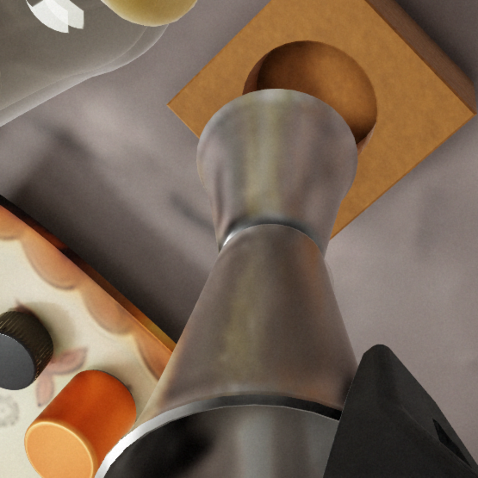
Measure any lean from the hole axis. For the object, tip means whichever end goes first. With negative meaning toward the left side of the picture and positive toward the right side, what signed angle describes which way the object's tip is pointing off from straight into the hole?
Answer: -10.7°
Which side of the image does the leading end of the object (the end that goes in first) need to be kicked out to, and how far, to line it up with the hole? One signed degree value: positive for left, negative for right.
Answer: -10.7°
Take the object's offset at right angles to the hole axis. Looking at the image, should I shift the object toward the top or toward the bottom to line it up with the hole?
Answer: Shift it toward the bottom of the image.
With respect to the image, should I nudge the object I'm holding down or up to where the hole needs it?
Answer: down
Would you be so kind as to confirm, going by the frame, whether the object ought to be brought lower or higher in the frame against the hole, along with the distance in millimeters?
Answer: Lower, 2.5 mm
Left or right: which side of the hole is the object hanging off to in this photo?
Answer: right
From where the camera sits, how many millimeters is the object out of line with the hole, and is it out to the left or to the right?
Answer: 2.7 mm, to the right
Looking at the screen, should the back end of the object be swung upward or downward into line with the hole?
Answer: upward
